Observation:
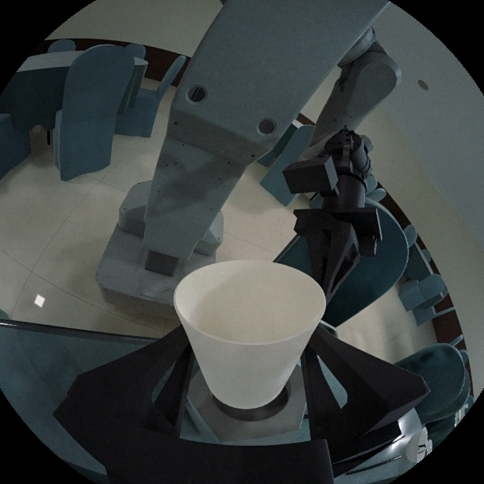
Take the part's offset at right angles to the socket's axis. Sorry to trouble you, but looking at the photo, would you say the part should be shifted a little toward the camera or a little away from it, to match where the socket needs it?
away
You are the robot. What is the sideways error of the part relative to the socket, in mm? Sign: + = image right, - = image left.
-4.0 mm
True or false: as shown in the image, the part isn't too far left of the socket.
False
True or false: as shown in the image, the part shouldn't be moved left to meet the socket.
True
